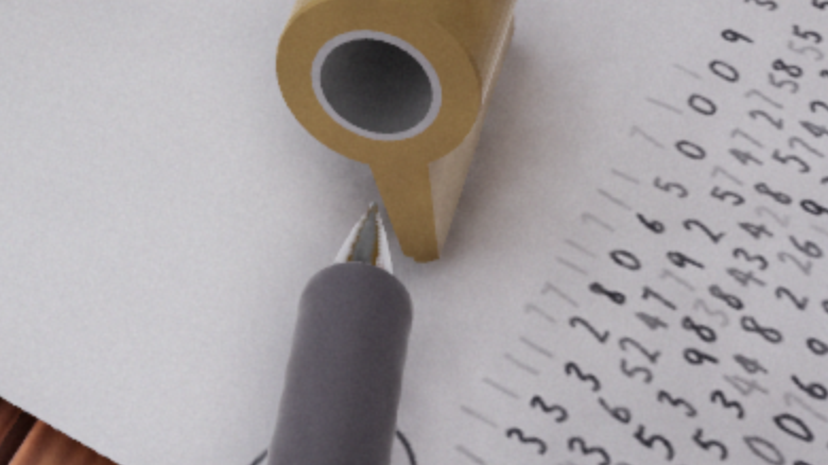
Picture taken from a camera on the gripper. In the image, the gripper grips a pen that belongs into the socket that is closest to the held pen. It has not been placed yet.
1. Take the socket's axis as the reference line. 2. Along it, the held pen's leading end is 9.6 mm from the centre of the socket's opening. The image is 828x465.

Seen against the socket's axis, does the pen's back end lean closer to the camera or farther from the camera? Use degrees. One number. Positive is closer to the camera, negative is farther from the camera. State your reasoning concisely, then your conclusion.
Leading end at (374, 203)
30 mm back along its center line: (339, 399)
If it were straight, that would be at (293, 425)
The difference has a component of 33.4 px closer to the camera
At about 5.21 px/mm, that's 33.4 / 5.21 = 6.4 mm
Its back end leans asin(6.4 / 30) = 12° that way, so its leading end points farther from the camera
Answer: 12
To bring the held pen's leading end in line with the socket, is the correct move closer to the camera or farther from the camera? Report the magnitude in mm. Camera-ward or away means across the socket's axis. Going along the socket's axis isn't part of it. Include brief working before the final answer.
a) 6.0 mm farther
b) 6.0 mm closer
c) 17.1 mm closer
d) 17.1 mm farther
Leading end at (374, 203), socket at (375, 88)
Gap along the axis ≈ 9.6 mm
Pushed straight in, it lands at (397, 139)
Its miss has a component of 40.5 px farther from the camera
Scale that way ≈ 6.78 px/mm
Offset = 40.5 / 6.78 = 6.0 mm
Answer: b
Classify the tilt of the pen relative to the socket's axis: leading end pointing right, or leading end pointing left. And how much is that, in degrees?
left, 6 degrees
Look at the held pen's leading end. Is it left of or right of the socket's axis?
right
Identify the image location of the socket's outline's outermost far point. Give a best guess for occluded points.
(361, 129)
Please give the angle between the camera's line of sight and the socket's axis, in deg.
45 degrees
